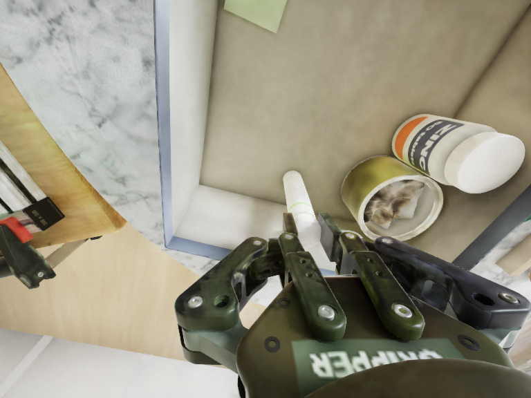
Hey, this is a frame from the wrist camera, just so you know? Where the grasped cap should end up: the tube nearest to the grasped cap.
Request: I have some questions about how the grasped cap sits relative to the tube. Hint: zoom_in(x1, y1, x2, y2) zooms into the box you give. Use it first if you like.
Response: zoom_in(260, 170, 360, 270)
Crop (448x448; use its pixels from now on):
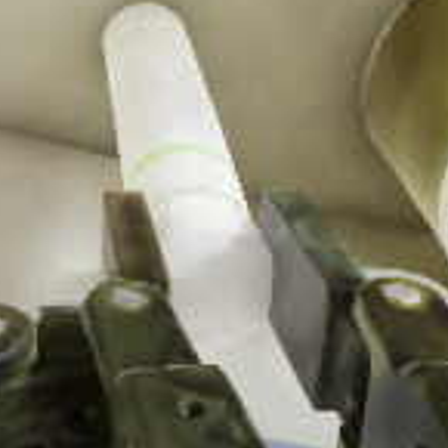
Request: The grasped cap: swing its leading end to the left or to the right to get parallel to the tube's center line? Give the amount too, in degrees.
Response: Right, 3 deg
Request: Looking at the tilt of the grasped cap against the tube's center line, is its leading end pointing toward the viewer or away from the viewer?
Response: Away
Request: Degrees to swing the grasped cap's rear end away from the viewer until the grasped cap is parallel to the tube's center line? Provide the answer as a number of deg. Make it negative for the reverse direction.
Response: +13
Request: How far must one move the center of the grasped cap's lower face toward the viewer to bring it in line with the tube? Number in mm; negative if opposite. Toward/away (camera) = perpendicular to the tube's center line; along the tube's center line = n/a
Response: -3
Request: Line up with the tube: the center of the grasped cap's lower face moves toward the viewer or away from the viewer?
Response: Away
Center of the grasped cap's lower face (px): [194, 255]
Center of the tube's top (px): [191, 233]
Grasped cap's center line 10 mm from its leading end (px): [204, 277]
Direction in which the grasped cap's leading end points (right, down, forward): [0.01, -0.27, 0.96]
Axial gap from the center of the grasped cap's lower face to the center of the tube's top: 11 mm
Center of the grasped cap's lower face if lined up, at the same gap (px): [199, 266]
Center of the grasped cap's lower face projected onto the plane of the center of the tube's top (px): [186, 222]
